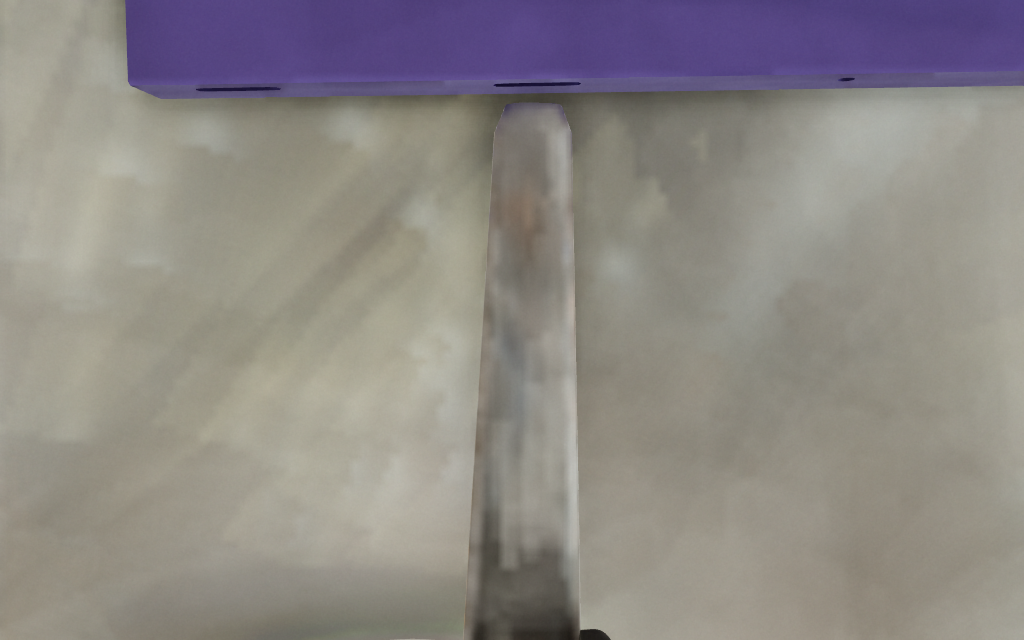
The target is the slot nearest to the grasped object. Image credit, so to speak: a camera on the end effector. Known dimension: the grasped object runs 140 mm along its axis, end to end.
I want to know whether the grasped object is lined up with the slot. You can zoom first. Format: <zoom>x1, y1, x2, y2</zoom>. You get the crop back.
<zoom>330, 0, 730, 400</zoom>
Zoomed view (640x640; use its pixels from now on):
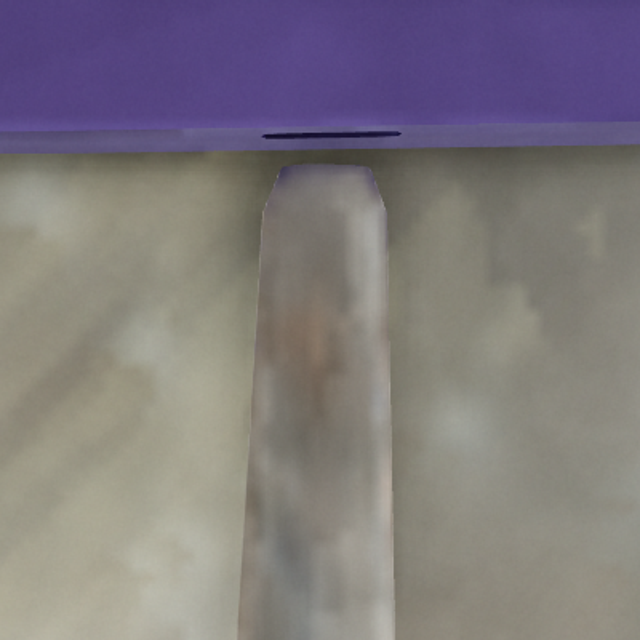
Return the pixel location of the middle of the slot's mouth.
(331, 135)
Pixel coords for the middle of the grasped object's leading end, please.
(325, 167)
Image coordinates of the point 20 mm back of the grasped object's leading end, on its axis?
(320, 388)
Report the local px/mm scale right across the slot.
11.5
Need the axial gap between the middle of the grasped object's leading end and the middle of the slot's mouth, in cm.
0.2 cm
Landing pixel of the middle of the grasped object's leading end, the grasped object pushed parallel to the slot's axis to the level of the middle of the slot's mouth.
(325, 139)
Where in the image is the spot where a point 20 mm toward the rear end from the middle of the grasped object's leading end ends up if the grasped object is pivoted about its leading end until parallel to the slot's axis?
(326, 393)
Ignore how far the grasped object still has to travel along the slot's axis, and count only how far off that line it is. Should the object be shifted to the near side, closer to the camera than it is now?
Yes
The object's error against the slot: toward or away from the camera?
Away
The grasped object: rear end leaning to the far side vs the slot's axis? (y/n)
no
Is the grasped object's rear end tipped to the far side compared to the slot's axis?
no
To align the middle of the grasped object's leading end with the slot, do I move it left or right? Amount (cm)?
right, 0.1 cm
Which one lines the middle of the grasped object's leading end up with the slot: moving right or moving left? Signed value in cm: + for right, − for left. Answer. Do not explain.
0.1
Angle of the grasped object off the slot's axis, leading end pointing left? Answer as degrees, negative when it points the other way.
-1
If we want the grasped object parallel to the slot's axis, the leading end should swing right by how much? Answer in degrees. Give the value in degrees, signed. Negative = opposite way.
-1
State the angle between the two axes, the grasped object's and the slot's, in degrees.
11°
